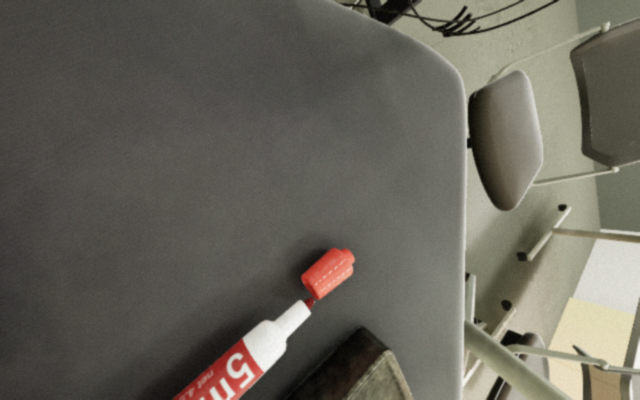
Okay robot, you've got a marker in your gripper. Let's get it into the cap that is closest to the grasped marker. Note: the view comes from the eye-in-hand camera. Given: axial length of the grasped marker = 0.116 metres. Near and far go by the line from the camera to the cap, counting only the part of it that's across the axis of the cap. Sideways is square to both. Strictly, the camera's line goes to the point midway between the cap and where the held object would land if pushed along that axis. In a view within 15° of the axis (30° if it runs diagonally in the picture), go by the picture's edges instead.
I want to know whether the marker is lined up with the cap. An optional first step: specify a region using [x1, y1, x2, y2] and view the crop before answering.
[250, 250, 350, 350]
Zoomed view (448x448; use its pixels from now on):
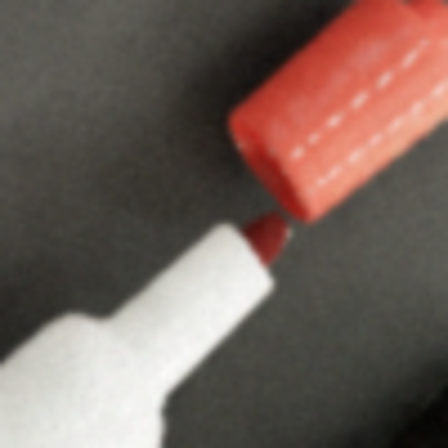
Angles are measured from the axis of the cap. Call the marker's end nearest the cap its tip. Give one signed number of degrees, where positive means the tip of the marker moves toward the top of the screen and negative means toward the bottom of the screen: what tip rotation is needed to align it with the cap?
-2
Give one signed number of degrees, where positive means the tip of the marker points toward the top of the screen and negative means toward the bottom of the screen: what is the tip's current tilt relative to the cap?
2
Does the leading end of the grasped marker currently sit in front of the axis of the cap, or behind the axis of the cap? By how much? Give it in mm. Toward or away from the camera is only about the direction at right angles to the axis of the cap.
Hard to tell from this view: probably between 9.0 mm in front and 2.0 mm behind. A closer look or another angle would help.
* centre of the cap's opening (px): (267, 169)
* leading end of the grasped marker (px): (283, 220)
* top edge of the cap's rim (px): (233, 123)
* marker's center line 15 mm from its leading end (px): (177, 319)
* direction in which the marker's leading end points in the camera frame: [0.74, -0.53, 0.40]
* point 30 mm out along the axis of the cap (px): (50, 353)
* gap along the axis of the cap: 2.9 mm
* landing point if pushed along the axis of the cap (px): (302, 204)
